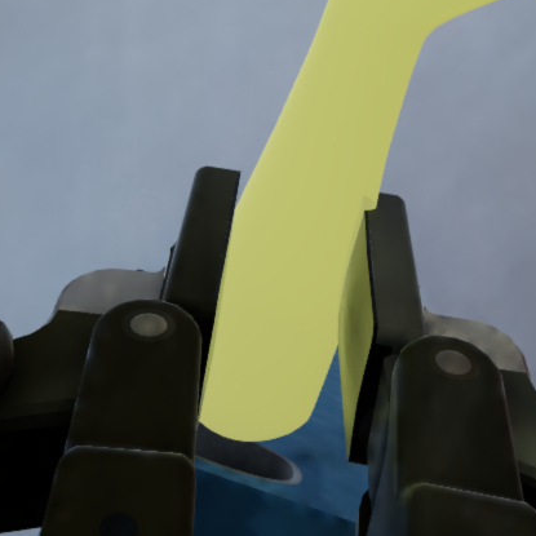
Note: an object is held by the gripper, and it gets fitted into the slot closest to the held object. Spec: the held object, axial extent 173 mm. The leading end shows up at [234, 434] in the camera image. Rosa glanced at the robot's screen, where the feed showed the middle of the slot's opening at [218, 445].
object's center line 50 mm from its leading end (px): [309, 232]
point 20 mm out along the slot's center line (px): [260, 344]
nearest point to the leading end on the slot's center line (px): [223, 434]
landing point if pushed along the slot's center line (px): [230, 445]
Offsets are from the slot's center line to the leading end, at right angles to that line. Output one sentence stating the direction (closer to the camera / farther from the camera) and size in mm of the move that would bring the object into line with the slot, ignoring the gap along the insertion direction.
Move it 1.8 mm closer to the camera.
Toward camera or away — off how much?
1.8 mm away from the camera.
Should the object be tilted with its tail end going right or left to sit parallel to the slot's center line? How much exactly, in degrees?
right, 2°
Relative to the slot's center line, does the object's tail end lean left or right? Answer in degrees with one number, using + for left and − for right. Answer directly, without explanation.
2
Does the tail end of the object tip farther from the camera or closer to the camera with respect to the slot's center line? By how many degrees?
closer, 28°
